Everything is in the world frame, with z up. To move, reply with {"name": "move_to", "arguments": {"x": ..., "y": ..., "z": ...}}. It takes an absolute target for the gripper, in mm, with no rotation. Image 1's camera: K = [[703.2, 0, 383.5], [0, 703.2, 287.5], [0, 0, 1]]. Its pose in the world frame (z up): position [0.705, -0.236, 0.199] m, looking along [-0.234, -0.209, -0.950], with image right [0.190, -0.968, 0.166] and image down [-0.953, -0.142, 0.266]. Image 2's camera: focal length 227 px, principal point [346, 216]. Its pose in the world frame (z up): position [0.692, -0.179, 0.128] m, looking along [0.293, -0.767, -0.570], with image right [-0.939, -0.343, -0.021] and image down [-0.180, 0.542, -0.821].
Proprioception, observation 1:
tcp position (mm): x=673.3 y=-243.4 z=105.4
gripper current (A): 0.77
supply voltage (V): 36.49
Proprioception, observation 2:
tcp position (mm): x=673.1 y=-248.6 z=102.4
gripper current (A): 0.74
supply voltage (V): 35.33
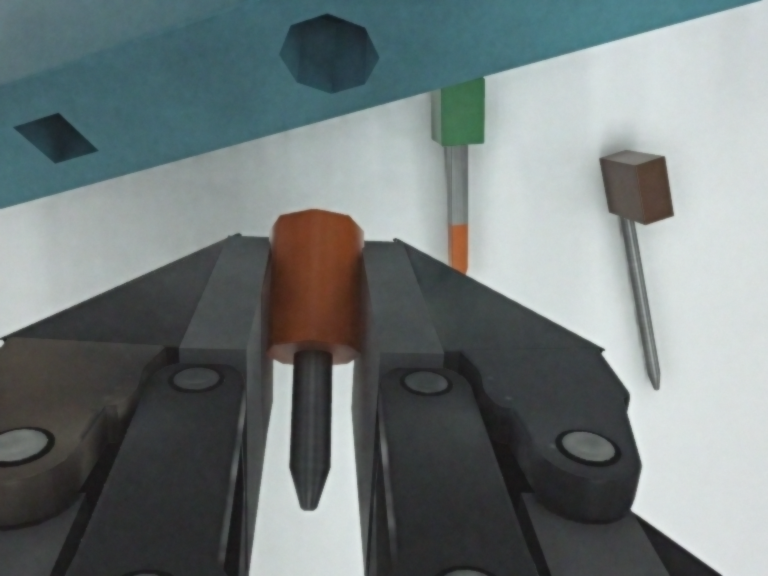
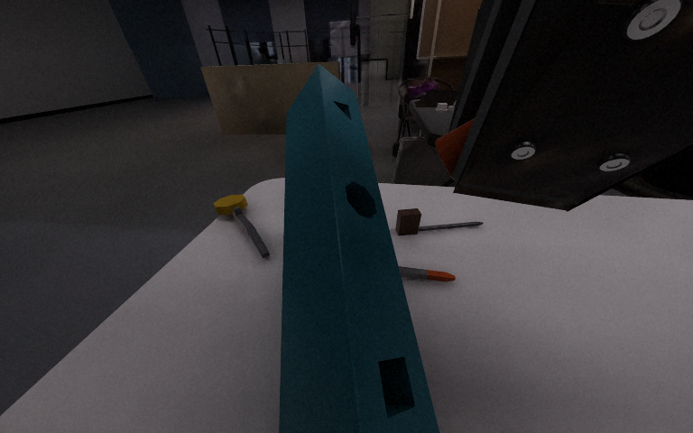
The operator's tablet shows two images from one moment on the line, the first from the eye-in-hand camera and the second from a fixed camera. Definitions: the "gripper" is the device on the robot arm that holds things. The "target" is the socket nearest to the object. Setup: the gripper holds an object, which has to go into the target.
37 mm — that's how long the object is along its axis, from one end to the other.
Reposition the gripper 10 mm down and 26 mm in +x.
{"name": "move_to", "arguments": {"x": 699.1, "y": -248.6, "z": 92.4}}
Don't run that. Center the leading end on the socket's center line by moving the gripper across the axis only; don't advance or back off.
{"name": "move_to", "arguments": {"x": 676.9, "y": -247.8, "z": 106.1}}
